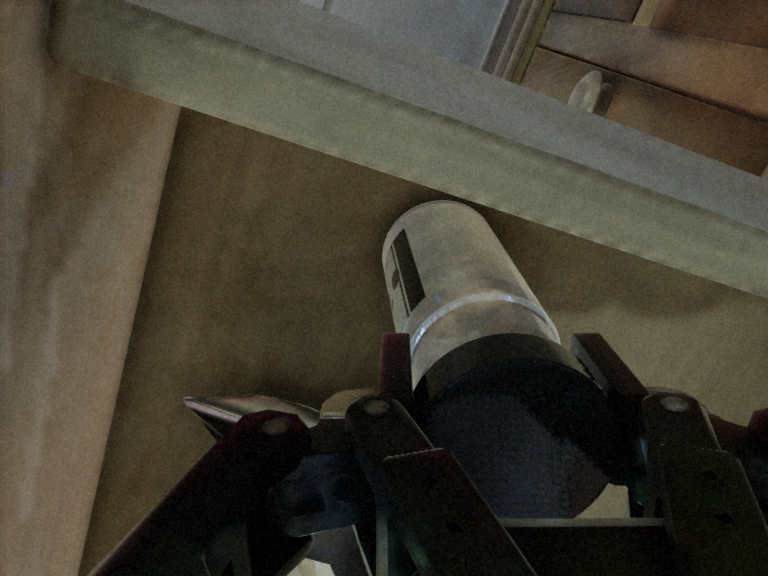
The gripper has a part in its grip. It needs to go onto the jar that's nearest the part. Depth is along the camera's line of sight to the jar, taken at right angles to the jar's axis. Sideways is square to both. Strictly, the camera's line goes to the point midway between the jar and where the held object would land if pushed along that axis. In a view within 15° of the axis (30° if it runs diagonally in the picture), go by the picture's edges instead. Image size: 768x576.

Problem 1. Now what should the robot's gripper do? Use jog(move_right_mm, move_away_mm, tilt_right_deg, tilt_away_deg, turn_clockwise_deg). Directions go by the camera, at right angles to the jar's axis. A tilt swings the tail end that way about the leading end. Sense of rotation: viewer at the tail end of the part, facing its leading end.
jog(0.7, 3.2, 0, 6, 0)
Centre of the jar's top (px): [494, 392]
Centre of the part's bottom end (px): [503, 422]
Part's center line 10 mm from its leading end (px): [513, 448]
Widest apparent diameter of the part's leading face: 198 px
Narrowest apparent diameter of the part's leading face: 167 px
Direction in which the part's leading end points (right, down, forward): [-0.03, -0.35, 0.94]
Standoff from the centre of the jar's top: 15.0 mm
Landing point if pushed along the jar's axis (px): [488, 383]
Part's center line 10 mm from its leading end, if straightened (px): [514, 451]
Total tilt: 6 deg
